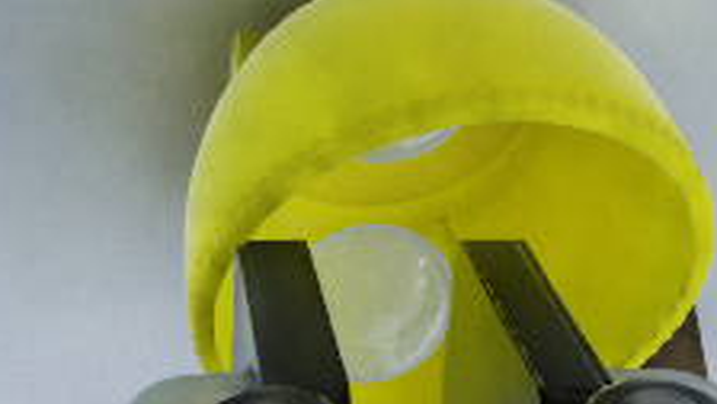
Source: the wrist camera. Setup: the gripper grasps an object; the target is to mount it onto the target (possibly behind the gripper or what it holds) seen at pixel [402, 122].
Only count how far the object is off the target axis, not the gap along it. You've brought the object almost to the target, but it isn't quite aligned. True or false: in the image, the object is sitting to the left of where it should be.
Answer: True
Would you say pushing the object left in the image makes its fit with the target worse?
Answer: Yes
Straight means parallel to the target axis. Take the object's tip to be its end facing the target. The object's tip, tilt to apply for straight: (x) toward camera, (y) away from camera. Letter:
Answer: x
